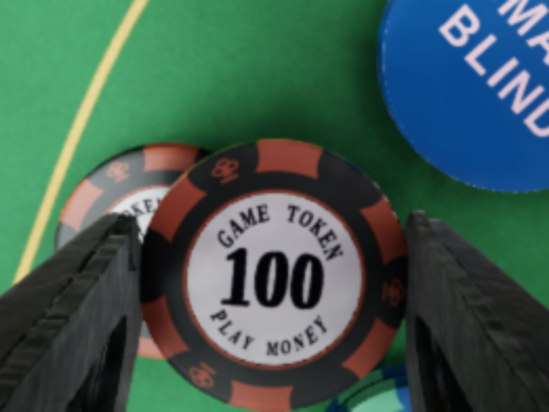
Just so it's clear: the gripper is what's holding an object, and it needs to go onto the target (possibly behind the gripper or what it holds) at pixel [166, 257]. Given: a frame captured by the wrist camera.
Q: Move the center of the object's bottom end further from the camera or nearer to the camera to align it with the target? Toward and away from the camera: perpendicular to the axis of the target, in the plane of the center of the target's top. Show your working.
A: Leading end at [274, 269], target at [166, 257]
Gap along the axis ≈ 15.0 mm
Pushed straight on, it lands at [275, 221]
Its miss has a component of 54.9 px nearer to the camera
Scale that way ≈ 5.4 px/mm
Offset = 54.9 / 5.4 = 10.2 mm
Final answer: Further

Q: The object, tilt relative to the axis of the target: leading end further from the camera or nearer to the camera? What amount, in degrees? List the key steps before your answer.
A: If it were straight, the object would be seen about 31° from end-on
It's seen about 25° from end-on
Its tail end leans 31 - 25 = 6° nearer to the camera, so its leading end points further from the camera
Final answer: 6° further

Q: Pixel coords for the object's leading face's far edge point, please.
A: [248, 397]

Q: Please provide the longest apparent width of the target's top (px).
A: 228

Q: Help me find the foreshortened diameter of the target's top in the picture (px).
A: 212

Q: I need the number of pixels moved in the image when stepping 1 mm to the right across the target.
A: 5.7
